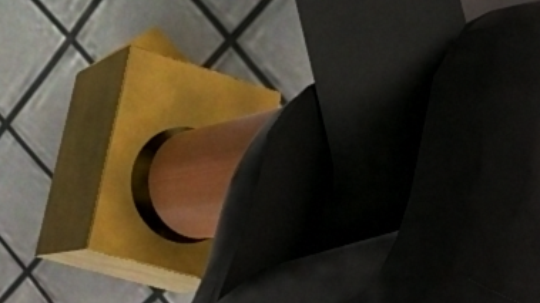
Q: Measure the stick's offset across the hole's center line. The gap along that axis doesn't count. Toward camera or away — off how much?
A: 1.5 mm away from the camera.
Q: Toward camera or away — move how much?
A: 1.5 mm toward the camera.
